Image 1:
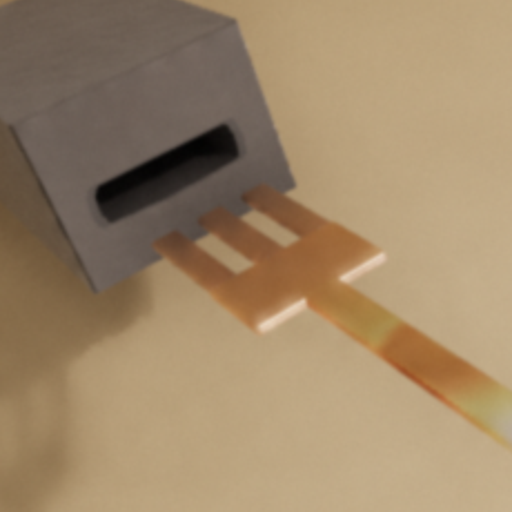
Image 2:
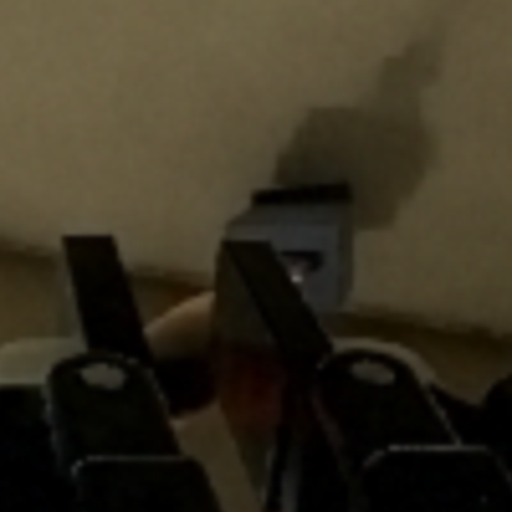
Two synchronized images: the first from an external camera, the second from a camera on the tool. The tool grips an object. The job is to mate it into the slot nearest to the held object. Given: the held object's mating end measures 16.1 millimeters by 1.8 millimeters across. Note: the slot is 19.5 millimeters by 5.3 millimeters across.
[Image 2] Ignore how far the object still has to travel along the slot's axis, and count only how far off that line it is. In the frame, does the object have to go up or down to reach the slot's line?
It has to go down in the frame.
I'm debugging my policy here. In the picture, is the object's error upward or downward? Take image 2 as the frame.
Upward
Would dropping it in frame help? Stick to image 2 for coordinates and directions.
Yes
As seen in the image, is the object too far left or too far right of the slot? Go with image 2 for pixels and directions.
Too far right
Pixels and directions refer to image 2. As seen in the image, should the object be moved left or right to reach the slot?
Left
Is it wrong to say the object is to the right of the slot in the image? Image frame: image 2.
No
